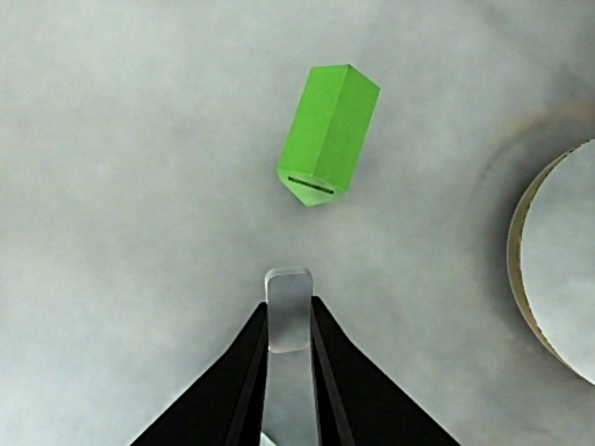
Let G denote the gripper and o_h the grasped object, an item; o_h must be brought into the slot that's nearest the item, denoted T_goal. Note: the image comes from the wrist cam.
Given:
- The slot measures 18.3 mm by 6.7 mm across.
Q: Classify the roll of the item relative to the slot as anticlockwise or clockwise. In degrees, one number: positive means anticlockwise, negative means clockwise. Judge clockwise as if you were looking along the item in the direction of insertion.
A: -16
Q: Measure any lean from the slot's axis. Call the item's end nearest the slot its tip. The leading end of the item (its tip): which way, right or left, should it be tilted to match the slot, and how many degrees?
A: Right, 17°
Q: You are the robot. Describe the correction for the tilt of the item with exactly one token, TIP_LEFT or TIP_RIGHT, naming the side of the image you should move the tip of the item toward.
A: TIP_RIGHT
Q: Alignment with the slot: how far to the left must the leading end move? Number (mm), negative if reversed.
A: 2.3
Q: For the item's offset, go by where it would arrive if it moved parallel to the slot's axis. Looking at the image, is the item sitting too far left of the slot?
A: No
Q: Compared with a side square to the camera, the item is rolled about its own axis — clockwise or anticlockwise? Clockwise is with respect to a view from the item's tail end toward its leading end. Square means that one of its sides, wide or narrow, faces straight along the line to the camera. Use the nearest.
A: Clockwise
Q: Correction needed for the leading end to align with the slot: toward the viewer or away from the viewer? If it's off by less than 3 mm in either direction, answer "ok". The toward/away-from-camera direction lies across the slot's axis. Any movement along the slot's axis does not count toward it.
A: ok
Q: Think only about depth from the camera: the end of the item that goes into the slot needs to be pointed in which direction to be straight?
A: Away from the camera
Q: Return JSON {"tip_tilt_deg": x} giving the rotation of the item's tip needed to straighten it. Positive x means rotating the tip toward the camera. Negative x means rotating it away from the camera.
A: {"tip_tilt_deg": -23}
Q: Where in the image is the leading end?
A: (288, 269)
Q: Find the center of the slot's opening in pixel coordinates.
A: (310, 185)
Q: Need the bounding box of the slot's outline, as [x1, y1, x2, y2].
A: [287, 176, 334, 194]
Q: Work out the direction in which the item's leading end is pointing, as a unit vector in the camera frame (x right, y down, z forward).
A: [0.01, -0.95, -0.32]
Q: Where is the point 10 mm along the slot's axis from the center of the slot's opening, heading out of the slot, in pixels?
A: (302, 210)
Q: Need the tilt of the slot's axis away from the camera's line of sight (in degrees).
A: 78 degrees
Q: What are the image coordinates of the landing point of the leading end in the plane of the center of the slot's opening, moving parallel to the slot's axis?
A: (316, 187)
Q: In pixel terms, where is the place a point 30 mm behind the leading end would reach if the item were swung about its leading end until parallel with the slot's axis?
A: (263, 347)
